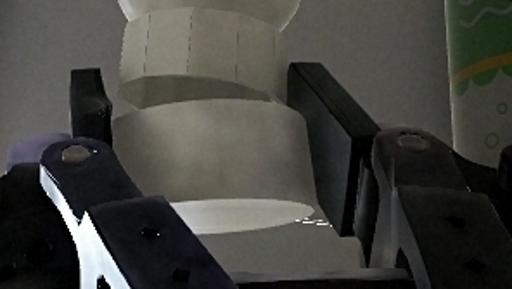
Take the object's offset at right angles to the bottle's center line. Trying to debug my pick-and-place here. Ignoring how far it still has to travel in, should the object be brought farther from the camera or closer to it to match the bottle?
Farther

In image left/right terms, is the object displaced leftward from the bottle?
No

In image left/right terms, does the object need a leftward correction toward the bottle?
Yes

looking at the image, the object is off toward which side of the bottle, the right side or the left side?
the right side

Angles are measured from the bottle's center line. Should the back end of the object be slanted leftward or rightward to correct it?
It should be slanted leftward.

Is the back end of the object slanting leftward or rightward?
It slants rightward.

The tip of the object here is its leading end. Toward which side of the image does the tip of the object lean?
Left

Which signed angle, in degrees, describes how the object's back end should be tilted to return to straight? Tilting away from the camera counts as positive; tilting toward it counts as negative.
+2°

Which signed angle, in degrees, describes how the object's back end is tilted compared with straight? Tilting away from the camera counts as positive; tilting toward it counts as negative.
-2°

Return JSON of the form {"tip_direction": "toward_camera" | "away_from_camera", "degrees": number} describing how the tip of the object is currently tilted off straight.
{"tip_direction": "away_from_camera", "degrees": 2}
